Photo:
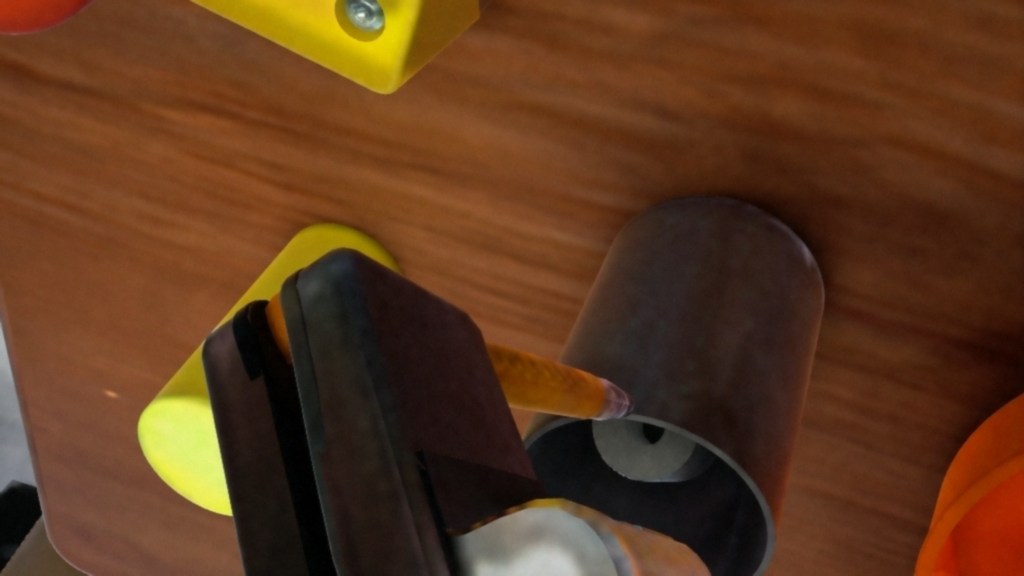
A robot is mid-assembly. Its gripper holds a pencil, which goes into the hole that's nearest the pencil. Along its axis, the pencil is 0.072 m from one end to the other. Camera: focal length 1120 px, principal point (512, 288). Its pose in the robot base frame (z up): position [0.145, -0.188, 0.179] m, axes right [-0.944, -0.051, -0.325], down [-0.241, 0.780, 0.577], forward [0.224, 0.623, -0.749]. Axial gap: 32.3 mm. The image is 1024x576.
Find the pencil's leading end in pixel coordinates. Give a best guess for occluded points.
(623, 404)
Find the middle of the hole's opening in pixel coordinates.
(644, 424)
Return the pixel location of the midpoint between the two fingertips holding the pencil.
(341, 320)
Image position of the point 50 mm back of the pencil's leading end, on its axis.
(429, 359)
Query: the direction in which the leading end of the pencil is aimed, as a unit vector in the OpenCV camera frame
[0.47, 0.18, 0.87]
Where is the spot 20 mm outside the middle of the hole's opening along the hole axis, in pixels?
(607, 417)
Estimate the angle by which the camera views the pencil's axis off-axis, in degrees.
23°
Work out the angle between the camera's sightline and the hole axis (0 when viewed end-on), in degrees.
16°
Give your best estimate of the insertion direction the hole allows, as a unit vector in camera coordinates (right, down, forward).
[0.39, 0.16, 0.91]
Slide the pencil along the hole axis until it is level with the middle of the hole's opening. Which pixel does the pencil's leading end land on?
(682, 417)
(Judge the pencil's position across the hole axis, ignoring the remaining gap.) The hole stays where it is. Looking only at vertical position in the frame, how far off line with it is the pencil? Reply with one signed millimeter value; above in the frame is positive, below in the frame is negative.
+2.2 mm
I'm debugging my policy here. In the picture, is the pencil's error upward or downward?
Upward
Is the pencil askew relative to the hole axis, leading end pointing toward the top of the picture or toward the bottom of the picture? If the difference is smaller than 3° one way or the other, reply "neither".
neither
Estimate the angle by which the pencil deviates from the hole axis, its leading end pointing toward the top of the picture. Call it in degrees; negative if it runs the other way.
-1
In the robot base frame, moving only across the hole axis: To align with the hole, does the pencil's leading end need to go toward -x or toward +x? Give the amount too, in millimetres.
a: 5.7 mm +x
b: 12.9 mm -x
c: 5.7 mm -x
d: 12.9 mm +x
a
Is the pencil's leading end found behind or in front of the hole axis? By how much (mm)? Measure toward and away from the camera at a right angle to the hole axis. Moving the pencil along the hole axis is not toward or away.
in front, 6.0 mm
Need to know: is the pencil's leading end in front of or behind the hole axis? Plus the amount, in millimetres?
in front, 6.0 mm
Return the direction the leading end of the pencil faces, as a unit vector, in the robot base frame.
[-0.29, 0.66, -0.70]
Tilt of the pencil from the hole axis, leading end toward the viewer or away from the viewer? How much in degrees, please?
toward, 5°
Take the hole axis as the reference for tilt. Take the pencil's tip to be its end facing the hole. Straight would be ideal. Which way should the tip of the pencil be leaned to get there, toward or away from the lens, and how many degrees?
Away from the lens, 5°
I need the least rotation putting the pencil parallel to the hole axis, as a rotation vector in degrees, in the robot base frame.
[0, -4, -4]
